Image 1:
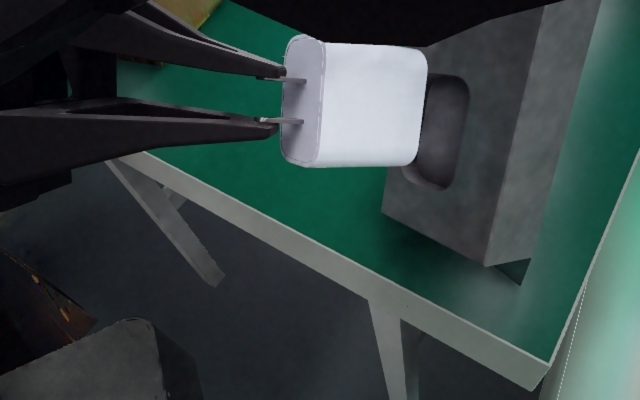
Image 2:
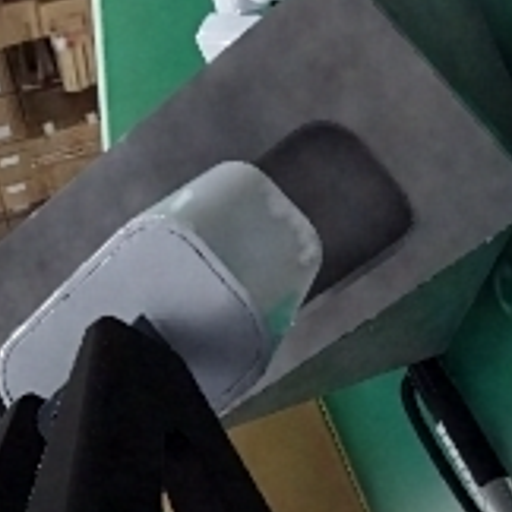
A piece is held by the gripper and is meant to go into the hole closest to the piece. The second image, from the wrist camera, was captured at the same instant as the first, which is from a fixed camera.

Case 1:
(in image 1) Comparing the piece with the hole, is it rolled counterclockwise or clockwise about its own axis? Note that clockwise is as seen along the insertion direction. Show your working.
Across its leading end, its midline runs from (392, 163) to (404, 49)
Matched to the hole, that would run from (389, 162) to (408, 49)
So it's rolled about 5° counterclockwise
So: Counterclockwise
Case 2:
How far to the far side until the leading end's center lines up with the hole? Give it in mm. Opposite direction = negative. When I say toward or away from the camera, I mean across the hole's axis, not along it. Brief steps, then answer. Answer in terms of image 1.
Image 1: leading end at (398, 108), hole at (431, 132)
Image 2: leading end at (210, 268), hole at (292, 228)
Let g be the gap along the axis, d the offset away from image 1's camera, and s the offset downward in image 1
s ≈ -8.7 mm
In image 1 it looks 12.8 mm out along the axis: 0.7 g + 0.71 d + 0.02 s = 12.8
In image 2 it looks -8.5 mm across the axis (right is positive): 0.98 d + 0.19 s = -8.5
Solving: g = 25.6 mm, d = -7.0 mm
So: 7.0
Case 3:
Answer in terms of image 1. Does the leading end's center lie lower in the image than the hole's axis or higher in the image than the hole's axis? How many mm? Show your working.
Leading end at (398, 108), hole at (431, 132)
Gap along the axis ≈ 25.7 mm
Pushed straight in, it lands at (446, 111)
Its miss has a component of 21.4 px toward the top of the picture
Scale that way ≈ 2.46 px/mm
Offset = 21.4 / 2.46 = 8.7 mm
So: 8.7 mm higher
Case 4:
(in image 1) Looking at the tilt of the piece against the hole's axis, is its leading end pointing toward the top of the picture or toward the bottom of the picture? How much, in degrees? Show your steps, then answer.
Leading end at (398, 108)
50 mm back along its center line: (280, 99)
If it were straight, that would be at (278, 100)
The difference has a component of 0.7 px toward the top of the picture
At about 3.23 px/mm, that's 0.7 / 3.23 = 0.2 mm
Its rear end leans asin(0.2 / 50) = 0° that way
So: 0 degrees
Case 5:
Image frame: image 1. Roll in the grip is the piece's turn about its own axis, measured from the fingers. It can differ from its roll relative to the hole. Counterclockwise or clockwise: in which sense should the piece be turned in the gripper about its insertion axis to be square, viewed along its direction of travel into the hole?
Clockwise
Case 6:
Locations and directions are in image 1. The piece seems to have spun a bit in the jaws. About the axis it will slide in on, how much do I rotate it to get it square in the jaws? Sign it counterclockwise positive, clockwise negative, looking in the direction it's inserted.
-6°
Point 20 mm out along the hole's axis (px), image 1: (395, 131)
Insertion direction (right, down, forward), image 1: [0.85, -0.06, 0.52]
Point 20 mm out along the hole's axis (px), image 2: (274, 256)
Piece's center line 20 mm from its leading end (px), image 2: (176, 304)
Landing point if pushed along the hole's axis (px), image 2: (242, 232)
